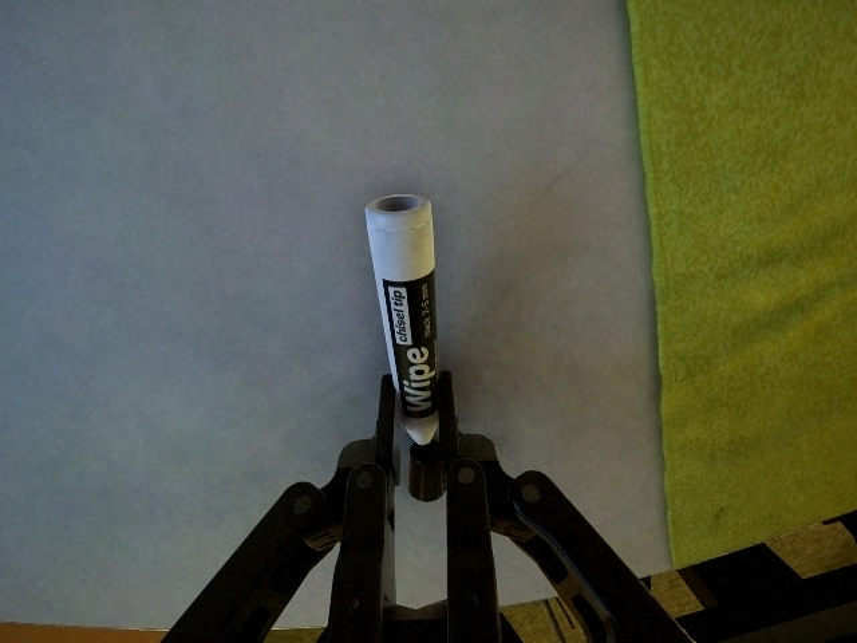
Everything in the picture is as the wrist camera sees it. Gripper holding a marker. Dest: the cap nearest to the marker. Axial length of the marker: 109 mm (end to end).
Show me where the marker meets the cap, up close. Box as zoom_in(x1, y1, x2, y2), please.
zoom_in(340, 320, 500, 480)
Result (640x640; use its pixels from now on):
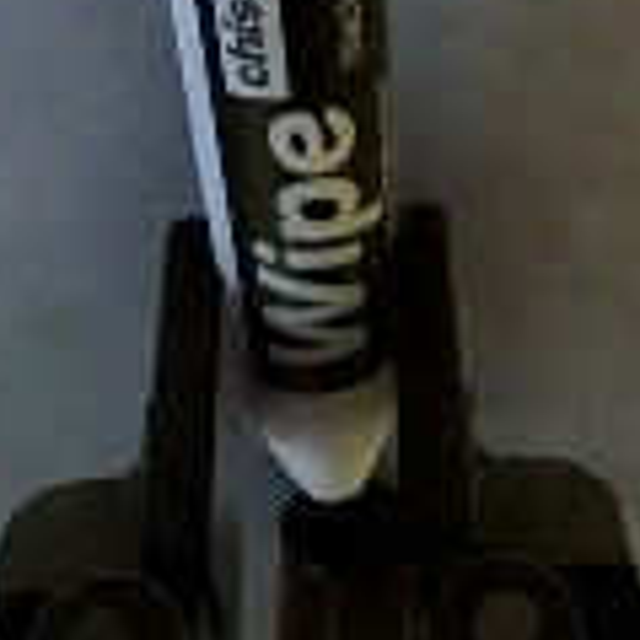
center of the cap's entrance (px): [347, 521]
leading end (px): [332, 470]
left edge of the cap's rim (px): [285, 522]
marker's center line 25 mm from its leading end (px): [317, 330]
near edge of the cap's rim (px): [348, 569]
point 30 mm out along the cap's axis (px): [345, 308]
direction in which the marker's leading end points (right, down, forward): [0.05, 0.80, 0.60]
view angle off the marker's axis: 34°
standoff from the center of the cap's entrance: 8 mm
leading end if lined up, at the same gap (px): [347, 470]
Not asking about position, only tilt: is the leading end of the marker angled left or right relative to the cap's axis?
right
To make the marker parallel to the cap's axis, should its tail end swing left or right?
right
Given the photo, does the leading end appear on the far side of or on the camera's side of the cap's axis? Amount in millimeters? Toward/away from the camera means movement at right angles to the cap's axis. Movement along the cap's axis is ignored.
0 mm
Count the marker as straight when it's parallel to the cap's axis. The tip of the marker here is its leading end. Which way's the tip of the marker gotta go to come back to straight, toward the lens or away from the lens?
Toward
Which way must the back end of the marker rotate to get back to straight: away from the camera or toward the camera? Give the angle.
Away from the camera, 15°
